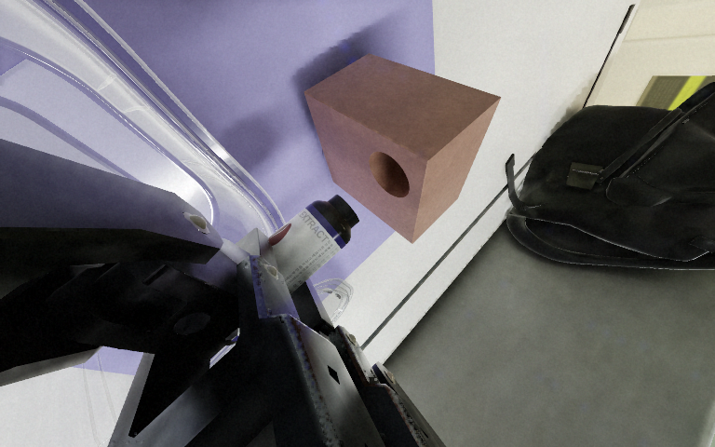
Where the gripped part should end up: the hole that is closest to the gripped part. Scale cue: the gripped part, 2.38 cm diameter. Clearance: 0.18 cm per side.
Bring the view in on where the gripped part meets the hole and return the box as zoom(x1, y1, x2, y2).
zoom(230, 90, 460, 320)
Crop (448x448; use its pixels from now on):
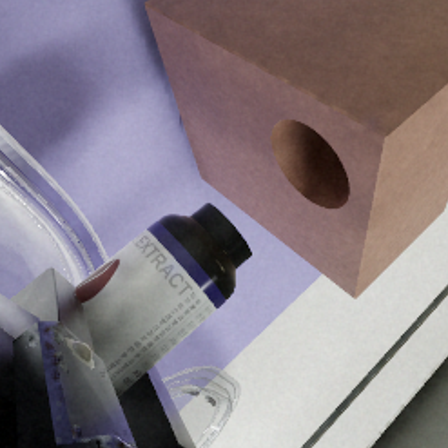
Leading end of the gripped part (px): (228, 229)
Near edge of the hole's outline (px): (331, 147)
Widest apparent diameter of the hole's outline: 106 px
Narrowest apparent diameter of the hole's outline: 54 px
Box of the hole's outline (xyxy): [271, 119, 349, 209]
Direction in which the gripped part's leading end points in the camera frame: [0.74, -0.65, 0.17]
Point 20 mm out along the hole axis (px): (252, 212)
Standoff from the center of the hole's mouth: 29.1 mm
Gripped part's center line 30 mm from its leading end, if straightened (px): (123, 317)
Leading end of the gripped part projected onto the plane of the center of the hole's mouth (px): (314, 158)
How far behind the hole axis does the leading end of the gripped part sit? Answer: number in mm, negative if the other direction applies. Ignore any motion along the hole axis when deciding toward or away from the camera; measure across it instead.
-5.2
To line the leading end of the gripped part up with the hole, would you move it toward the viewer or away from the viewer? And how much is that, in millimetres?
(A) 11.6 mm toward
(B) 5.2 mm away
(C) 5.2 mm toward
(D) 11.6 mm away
B
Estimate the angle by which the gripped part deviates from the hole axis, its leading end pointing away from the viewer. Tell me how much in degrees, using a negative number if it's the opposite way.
-6
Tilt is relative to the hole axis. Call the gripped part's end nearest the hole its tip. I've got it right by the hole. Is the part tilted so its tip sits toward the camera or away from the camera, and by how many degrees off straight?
Tip toward the camera, 6°
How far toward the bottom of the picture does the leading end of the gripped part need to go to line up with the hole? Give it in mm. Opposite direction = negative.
0.6
